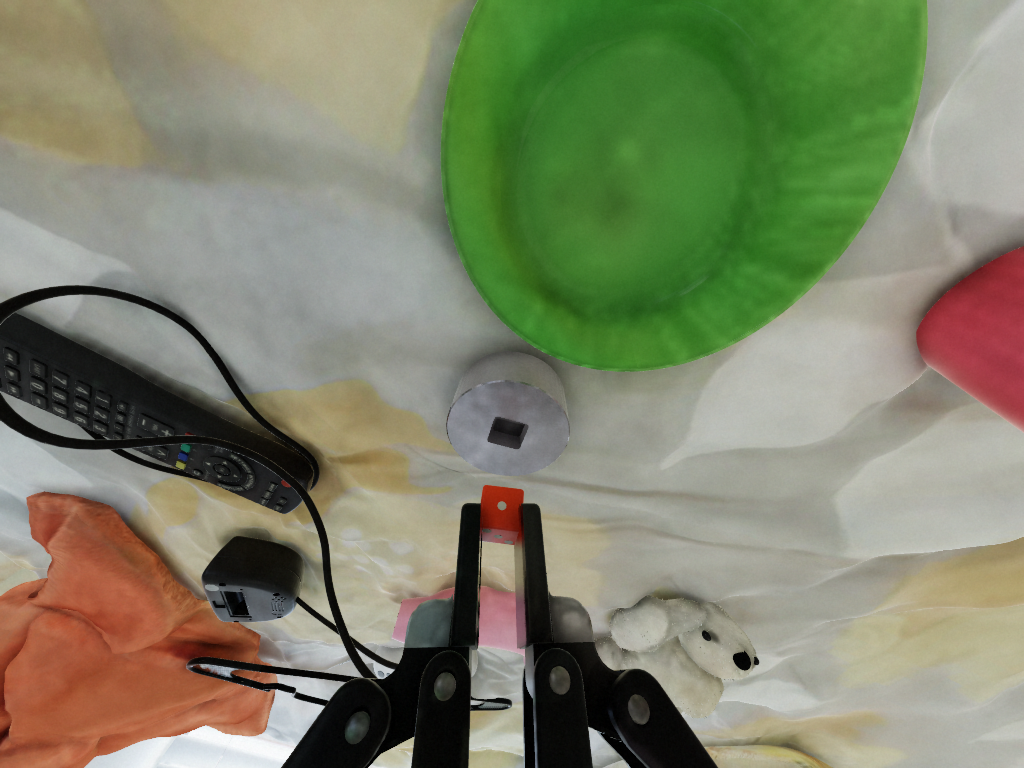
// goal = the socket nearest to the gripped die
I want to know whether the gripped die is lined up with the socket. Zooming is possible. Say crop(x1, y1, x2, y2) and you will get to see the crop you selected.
crop(410, 390, 610, 590)
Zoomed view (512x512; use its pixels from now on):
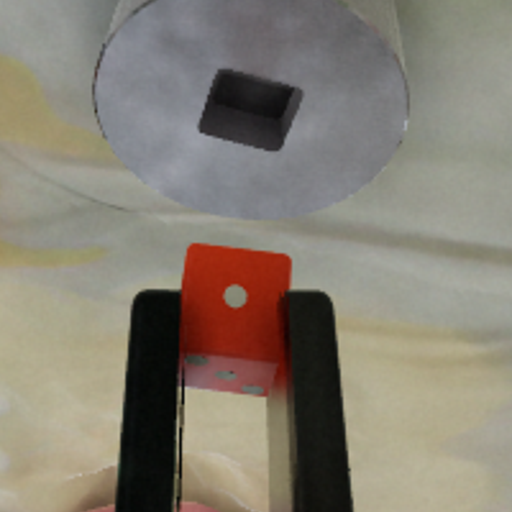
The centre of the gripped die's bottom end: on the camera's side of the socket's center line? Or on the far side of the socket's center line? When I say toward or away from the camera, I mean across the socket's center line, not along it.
Far side
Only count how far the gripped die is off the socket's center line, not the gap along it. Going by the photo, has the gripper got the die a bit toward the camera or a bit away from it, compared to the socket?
A bit away from the camera, 2 mm.
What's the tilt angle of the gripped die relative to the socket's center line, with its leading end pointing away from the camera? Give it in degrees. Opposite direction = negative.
-12.7
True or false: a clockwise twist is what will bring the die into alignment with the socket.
True
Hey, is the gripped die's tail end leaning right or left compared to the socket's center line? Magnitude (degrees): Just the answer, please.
Left, 0.6°
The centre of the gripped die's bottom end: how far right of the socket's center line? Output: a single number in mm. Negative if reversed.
0
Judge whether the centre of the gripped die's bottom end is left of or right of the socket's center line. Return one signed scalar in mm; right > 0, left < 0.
0
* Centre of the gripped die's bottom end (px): (236, 268)
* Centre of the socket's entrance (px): (249, 111)
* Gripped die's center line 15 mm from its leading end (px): (226, 371)
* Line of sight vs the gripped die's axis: 63.9°
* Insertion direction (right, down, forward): [0.05, -0.53, 0.85]
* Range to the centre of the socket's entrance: 15.3 cm
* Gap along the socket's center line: 33 mm
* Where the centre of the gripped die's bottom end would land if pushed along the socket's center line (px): (250, 120)
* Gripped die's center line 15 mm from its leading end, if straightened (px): (228, 359)
